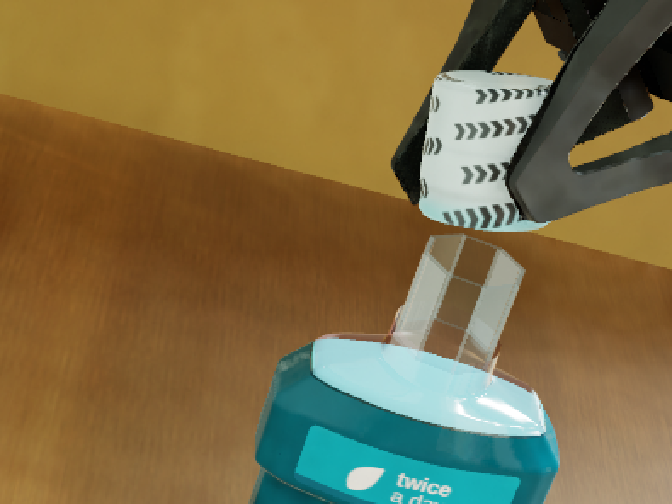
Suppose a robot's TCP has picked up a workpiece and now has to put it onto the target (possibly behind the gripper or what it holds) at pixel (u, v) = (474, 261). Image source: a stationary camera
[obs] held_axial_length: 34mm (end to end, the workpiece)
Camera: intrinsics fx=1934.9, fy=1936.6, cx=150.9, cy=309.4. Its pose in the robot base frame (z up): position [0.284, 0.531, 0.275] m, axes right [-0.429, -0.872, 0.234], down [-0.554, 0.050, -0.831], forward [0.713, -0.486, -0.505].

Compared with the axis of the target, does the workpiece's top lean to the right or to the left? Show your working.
Lower end at (484, 216)
30 mm back along its center line: (497, 95)
If it were straight, that would be at (524, 108)
The difference has a component of 30.2 px to the left
At about 4.22 px/mm, that's 30.2 / 4.22 = 7.2 mm
Its top leans asin(7.2 / 30) = 14° that way, so its lower end points to the right
Final answer: Left

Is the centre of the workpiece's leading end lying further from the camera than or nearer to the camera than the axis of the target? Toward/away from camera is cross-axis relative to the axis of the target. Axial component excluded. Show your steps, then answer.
Lower end at (484, 216), target at (474, 261)
Gap along the axis ≈ 10.5 mm
Pushed straight on, it lands at (470, 252)
Its miss has a component of 6.2 px further from the camera
Scale that way ≈ 1.78 px/mm
Offset = 6.2 / 1.78 = 3.5 mm
Final answer: Further

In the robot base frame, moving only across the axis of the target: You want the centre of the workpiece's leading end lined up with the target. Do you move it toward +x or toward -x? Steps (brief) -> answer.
Move to the right ≈ 1.7 mm, along [-0.69, -0.72, 0.00]
Move further from the camera ≈ -3.5 mm, along [0.72, -0.69, 0.00]
x: 1.7 × -0.69 + -3.5 × 0.72 = -3.7 mm
Final answer: -x

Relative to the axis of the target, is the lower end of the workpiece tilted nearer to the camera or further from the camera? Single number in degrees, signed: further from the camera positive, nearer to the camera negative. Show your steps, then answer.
If it were straight, the workpiece would be seen about 65° from end-on
It's seen about 78° from end-on
Its top leans 78 - 65 = 13° further from the camera, so its lower end points nearer to the camera
Final answer: -13

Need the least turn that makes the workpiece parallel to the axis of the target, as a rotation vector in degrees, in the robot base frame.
[2, -18, 0]

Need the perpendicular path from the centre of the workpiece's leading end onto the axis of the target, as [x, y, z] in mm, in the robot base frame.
[-3.7, 1.2, 0.0]

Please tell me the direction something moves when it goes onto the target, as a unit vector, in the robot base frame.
[0.00, 0.00, -1.00]

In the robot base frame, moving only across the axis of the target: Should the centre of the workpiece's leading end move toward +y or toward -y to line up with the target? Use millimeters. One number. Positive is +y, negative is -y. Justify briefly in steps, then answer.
Move to the right ≈ 1.7 mm, along [-0.69, -0.72, 0.00]
Move further from the camera ≈ -3.5 mm, along [0.72, -0.69, 0.00]
y: 1.7 × -0.72 + -3.5 × -0.69 = 1.2 mm
Final answer: 1.2
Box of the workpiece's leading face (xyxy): [417, 201, 551, 232]
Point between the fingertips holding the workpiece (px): (462, 197)
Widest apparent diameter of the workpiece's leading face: 134 px
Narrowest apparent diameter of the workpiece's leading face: 28 px
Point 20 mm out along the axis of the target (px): (501, 191)
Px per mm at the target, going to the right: 4.1
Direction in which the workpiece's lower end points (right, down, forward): [-0.06, 0.96, 0.27]
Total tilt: 18 deg
